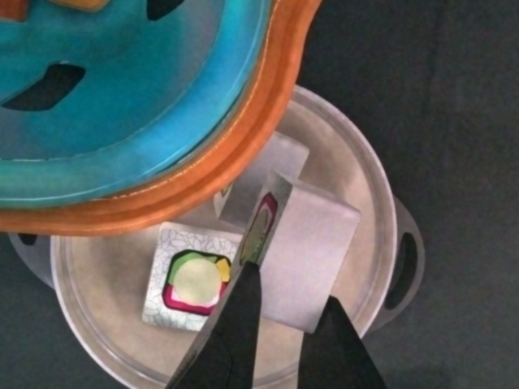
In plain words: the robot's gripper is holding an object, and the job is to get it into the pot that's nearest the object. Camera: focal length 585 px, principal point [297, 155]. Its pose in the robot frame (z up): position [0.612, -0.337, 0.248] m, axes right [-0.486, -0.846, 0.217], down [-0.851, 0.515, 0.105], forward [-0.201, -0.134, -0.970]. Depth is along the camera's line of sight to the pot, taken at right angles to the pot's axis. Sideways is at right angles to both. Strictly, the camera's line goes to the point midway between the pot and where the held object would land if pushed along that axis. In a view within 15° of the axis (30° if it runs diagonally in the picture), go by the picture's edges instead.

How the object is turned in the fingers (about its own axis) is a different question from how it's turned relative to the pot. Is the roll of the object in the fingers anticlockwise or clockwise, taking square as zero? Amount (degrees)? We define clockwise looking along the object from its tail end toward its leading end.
Anticlockwise, 4°
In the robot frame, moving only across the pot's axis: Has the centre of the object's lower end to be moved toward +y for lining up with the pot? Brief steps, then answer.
Move to the right ≈ -14.8 mm, along [0.00, -1.00, 0.00]
Move further from the camera ≈ -2.4 mm, along [-1.00, 0.00, 0.00]
y: -14.8 × -1.0 + -2.4 × 0.0 = 14.8 mm
Answer: Yes
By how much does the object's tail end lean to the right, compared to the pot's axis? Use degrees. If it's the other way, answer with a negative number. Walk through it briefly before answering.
Leading end at [278, 231]
30 mm back along its center line: [298, 255]
If it were straight, that would be at [298, 255]
The difference has a component of 0.1 px to the right
At about 3.58 px/mm, that's 0.1 / 3.58 = 0.0 mm
Its tail end leans asin(0.0 / 30) = 0° that way
Answer: 0
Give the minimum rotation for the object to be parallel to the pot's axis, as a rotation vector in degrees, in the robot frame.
[0, 0, 0]
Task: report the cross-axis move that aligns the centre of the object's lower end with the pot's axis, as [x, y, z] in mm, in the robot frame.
[2.3, 14.9, 0.0]
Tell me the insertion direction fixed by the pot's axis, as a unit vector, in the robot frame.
[0.00, 0.00, -1.00]
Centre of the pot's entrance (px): [234, 246]
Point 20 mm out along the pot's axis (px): [242, 263]
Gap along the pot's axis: 3.8 mm
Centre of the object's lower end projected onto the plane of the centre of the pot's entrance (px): [276, 228]
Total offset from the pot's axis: 15.0 mm
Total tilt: 0°
